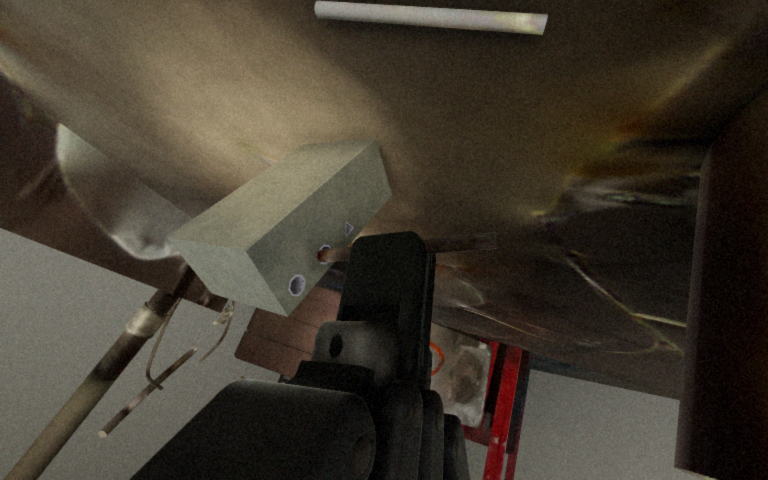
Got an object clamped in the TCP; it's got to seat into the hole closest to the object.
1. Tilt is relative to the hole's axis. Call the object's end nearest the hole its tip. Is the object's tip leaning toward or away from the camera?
It's leaning toward the camera.

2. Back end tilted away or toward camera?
away

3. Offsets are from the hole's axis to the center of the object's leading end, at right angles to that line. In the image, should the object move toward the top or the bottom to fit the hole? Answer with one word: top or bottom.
top

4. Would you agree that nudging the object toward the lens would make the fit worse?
Yes

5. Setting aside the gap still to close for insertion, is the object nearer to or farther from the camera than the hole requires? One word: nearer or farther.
nearer

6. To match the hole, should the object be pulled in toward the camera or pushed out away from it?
Pushed out

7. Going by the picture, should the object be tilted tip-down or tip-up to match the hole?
tip-up

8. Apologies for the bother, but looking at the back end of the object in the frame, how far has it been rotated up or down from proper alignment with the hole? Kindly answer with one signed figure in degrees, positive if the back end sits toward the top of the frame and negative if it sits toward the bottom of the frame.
+11°
